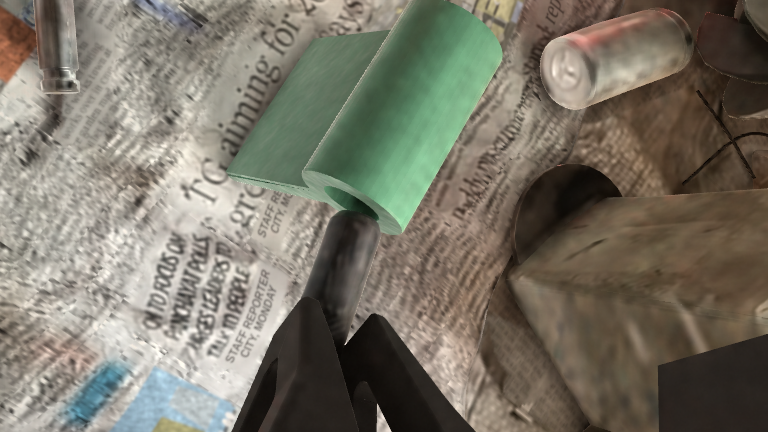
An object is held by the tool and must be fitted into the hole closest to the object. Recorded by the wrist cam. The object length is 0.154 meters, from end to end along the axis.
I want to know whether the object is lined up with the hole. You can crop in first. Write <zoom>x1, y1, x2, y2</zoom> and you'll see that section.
<zoom>300, 130, 480, 310</zoom>
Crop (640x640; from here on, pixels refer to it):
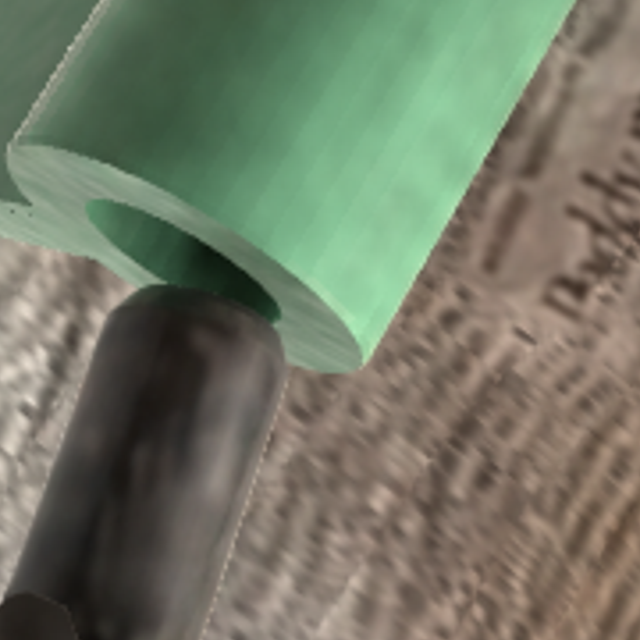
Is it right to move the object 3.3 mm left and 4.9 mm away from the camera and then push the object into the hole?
Not yet. Tilt the object's tail end 11° left and 8° away from the camera, pivoting on its leading end. Then make that move, and push it straight in.
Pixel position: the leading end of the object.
[207, 317]
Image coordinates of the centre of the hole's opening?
[183, 262]
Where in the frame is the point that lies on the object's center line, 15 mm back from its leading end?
[135, 524]
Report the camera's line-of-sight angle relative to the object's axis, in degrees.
70°
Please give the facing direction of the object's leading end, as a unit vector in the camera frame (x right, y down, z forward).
[0.30, -0.88, 0.36]
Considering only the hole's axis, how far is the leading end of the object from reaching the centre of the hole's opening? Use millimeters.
3.5 mm
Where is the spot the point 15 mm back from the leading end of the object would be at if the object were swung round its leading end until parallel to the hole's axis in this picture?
[92, 511]
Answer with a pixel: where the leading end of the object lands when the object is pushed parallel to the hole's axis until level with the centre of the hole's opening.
[234, 272]
